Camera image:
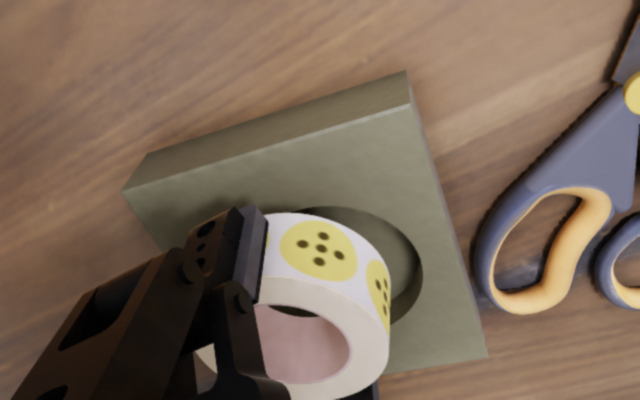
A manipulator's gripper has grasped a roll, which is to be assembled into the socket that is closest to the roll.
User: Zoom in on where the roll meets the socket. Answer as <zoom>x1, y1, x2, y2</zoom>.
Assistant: <zoom>130, 30, 500, 400</zoom>
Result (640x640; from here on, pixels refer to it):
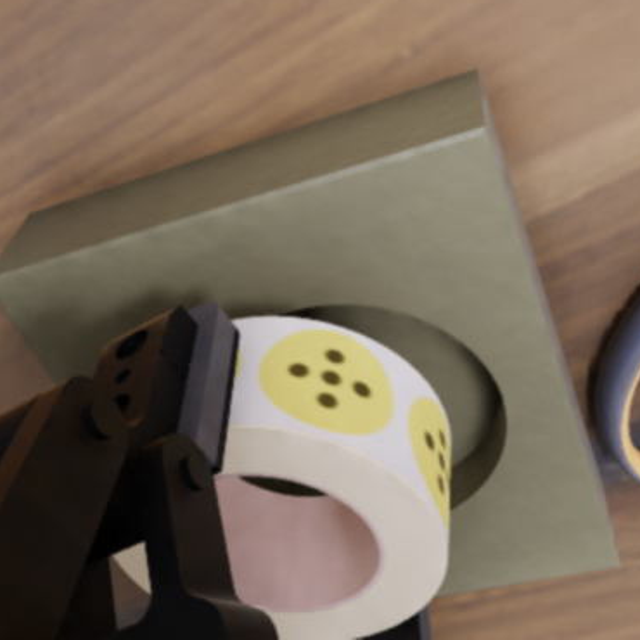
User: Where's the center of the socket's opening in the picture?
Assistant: (352, 428)
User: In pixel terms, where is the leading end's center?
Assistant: (293, 434)
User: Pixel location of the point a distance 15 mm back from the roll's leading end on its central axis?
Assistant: (282, 492)
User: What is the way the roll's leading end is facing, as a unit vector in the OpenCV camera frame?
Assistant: [0.12, -0.62, 0.77]
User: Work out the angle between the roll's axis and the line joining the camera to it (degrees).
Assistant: 48.4
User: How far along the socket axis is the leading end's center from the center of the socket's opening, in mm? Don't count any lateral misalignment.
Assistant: 13.0 mm
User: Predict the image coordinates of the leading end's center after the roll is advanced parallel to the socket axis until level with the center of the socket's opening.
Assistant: (300, 392)
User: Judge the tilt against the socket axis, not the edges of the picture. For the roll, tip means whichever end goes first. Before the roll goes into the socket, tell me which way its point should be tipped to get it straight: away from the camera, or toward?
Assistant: Away
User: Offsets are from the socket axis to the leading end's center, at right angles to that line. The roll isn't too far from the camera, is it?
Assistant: No, it isn't.
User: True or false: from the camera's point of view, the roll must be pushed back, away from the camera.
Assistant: True
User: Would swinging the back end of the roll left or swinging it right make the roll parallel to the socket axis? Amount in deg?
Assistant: 1.5° right
